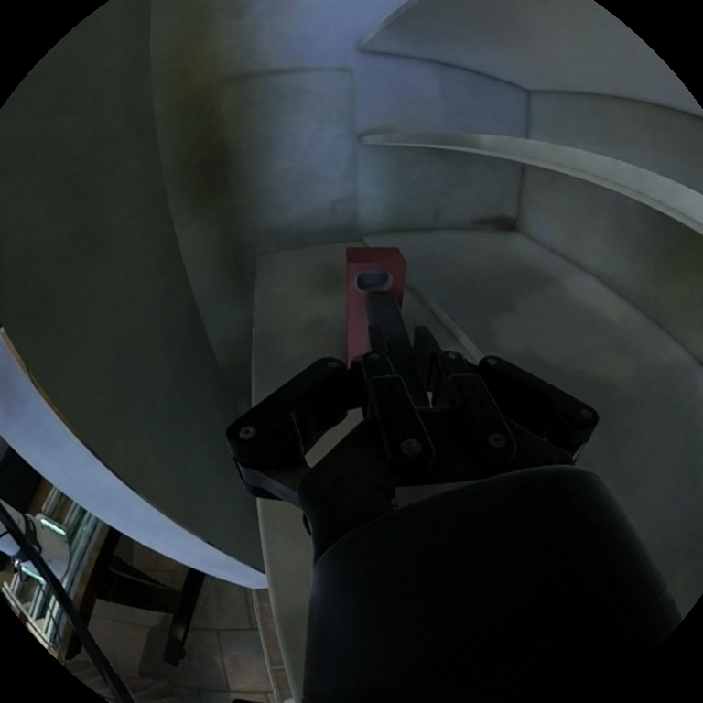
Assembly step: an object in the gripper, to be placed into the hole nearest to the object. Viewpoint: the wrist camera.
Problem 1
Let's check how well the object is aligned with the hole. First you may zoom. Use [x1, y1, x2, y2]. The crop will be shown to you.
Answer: [280, 230, 450, 400]
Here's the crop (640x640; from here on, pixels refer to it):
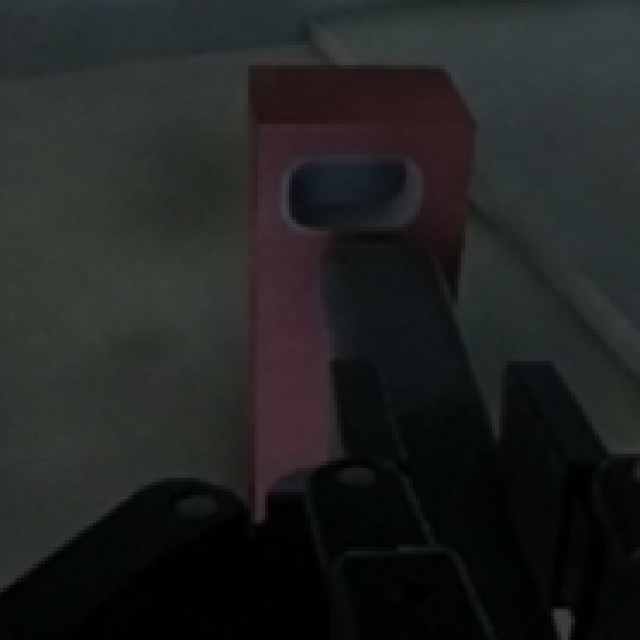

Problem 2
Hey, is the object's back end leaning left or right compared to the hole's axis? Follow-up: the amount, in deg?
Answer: 0°

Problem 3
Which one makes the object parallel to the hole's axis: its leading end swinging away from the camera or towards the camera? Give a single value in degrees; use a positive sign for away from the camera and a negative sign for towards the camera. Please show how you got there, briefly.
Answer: If it were straight, the object would be seen about 31° from end-on
It's seen about 41° from end-on
Its back end leans 41 - 31 = 10° away from the camera, so its leading end points towards the camera
Answer: 10

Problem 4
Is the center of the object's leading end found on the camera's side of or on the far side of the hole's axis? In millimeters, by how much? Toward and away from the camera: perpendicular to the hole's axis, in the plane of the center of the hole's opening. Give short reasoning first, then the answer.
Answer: Leading end at [371, 262], hole at [352, 194]
Gap along the axis ≈ 2.6 mm
Pushed straight in, it lands at [370, 255]
Its miss has a component of 63.4 px away from the camera
Scale that way ≈ 4.49 px/mm
Offset = 63.4 / 4.49 = 14.1 mm
Answer: Far side, 14.1 mm

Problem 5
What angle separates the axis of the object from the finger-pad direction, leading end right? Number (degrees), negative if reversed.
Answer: -6

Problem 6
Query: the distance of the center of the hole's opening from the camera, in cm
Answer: 21.3 cm

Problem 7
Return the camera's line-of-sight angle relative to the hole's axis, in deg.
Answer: 27°

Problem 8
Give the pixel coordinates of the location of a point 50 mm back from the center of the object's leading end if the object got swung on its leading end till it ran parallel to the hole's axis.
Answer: [415, 417]
